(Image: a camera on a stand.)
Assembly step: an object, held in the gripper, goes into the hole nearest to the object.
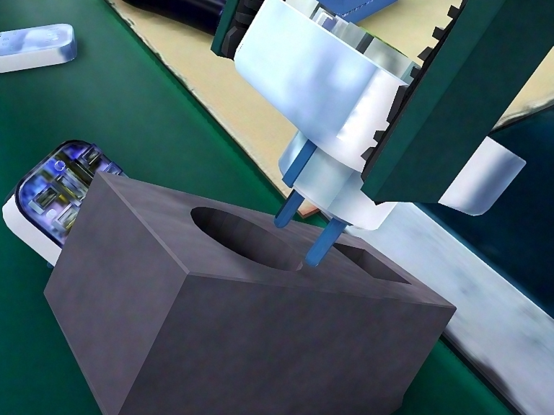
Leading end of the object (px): (292, 244)
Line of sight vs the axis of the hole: 74°
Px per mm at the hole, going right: 3.1
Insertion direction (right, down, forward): [-0.45, 0.87, 0.20]
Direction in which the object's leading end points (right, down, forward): [-0.53, 0.79, 0.31]
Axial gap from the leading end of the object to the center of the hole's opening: 5.9 mm
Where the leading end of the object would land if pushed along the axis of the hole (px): (284, 260)
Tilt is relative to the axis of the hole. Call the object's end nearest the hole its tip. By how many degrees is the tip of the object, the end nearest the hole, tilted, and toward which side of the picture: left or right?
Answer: 6° to the left
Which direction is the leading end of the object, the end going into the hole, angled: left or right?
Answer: left
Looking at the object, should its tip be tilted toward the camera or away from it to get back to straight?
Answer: toward
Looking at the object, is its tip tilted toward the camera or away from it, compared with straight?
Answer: away
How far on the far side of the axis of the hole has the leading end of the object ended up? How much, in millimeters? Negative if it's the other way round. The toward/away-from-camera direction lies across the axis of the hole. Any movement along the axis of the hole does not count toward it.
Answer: -4.1
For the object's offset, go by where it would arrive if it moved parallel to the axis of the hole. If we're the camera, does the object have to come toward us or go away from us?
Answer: away from us
